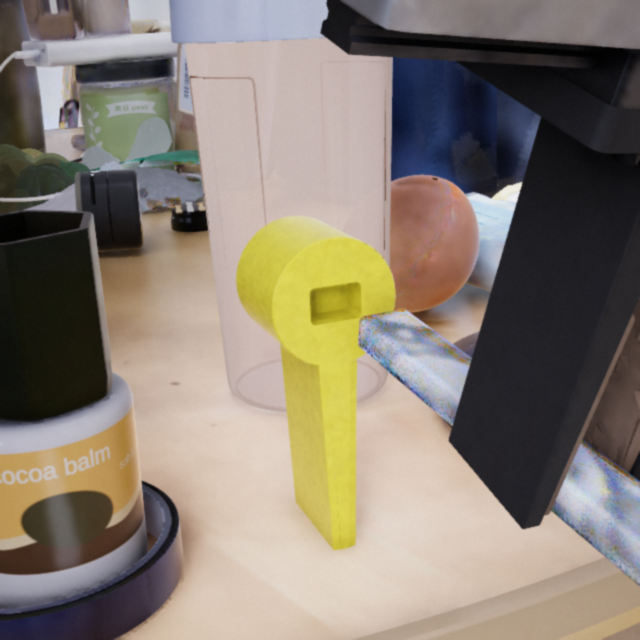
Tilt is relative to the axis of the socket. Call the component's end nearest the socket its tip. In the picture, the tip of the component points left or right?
left

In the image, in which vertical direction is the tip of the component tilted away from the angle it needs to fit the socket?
Up

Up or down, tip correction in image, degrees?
Down 8°

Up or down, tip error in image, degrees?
Up 8°

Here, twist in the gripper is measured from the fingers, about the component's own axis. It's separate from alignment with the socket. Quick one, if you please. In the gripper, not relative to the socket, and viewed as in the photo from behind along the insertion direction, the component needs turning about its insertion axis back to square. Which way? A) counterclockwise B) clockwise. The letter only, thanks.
B

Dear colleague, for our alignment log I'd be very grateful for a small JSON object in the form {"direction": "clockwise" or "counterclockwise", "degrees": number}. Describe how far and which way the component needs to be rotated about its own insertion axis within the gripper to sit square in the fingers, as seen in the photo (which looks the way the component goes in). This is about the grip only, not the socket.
{"direction": "clockwise", "degrees": 6}

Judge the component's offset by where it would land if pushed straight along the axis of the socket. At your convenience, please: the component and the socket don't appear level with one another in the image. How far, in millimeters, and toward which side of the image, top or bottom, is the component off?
Toward the top, 1.5 mm
